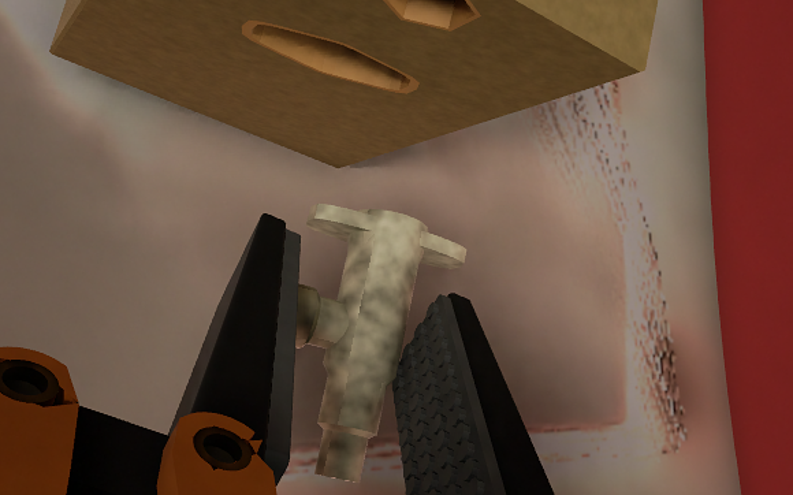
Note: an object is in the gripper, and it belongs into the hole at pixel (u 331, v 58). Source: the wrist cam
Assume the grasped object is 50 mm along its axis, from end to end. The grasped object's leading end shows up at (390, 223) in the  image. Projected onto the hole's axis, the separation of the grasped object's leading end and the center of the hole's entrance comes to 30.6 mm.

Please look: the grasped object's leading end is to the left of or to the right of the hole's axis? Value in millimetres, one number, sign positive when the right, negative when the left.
19.4
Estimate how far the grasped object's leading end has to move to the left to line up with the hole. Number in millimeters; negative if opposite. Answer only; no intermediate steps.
19.4
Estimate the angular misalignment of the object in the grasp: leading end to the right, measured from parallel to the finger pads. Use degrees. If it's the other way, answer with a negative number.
-7
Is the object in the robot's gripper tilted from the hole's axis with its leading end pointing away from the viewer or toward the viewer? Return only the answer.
Away
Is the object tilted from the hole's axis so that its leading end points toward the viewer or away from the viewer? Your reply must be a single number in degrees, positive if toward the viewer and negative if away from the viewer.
-4
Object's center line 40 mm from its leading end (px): (347, 426)
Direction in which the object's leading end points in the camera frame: [0.19, -0.94, 0.27]
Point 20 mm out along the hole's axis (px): (307, 149)
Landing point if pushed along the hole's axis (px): (424, 81)
